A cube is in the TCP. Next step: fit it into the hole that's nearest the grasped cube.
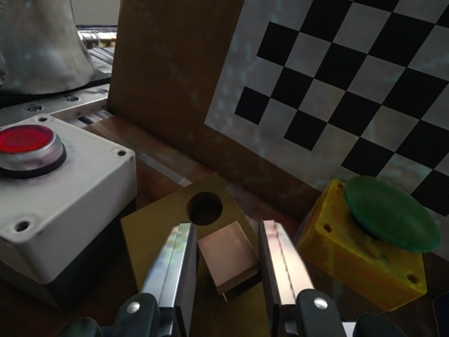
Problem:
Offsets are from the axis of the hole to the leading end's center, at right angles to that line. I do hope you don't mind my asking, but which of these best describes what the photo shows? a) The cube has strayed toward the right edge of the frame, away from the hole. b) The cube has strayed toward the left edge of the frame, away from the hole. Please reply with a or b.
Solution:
b
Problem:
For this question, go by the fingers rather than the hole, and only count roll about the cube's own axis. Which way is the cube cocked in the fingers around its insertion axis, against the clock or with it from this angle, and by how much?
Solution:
Against the clock, 26°
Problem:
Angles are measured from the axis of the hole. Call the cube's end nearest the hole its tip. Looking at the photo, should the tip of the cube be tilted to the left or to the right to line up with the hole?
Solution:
To the right.
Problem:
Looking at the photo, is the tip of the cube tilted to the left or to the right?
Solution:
To the left.
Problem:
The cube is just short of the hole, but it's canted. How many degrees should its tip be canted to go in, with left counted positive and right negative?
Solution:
-4°
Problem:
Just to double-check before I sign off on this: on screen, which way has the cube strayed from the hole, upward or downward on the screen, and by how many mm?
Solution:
Upward, 1 mm
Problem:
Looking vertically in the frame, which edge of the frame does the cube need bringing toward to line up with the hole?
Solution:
The bottom edge
